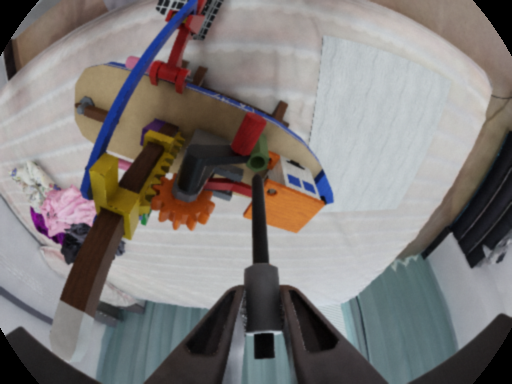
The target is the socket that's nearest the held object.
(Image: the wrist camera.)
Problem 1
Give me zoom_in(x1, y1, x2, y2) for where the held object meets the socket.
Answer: zoom_in(210, 120, 310, 220)
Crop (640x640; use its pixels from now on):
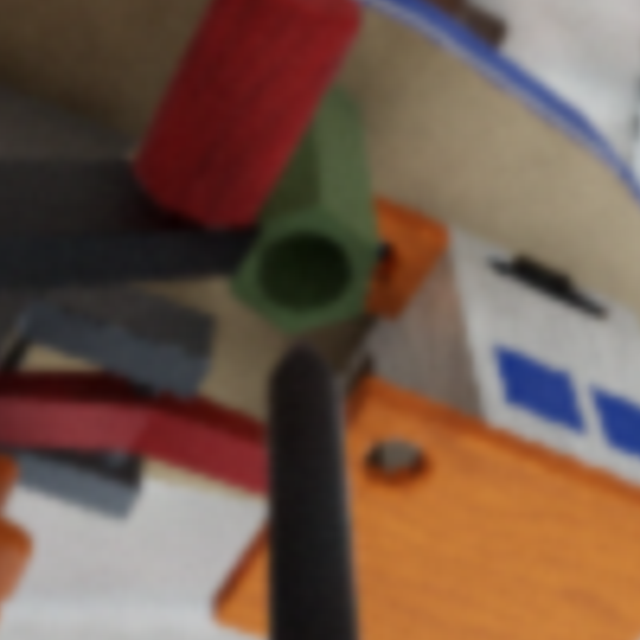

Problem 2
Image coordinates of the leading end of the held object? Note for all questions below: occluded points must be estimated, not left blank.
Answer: (302, 352)

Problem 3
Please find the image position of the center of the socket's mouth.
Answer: (303, 272)

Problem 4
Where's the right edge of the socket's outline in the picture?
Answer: (351, 270)

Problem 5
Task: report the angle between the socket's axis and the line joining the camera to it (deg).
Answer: 34 degrees

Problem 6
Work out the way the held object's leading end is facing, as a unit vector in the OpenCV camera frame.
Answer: [-0.02, -0.67, 0.74]

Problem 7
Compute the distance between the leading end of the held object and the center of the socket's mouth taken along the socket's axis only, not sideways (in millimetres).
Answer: 29 mm

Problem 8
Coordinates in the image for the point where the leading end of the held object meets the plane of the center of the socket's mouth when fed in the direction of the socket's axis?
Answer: (296, 228)

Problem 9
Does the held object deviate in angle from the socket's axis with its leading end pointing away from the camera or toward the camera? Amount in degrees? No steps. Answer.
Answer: 0 degrees

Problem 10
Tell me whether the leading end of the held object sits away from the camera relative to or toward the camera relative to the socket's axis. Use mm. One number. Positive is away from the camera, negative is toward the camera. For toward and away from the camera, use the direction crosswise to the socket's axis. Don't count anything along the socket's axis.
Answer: -8

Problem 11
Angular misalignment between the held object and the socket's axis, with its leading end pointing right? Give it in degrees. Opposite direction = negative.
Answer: 0

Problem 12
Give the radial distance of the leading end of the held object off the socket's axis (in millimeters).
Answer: 8 mm
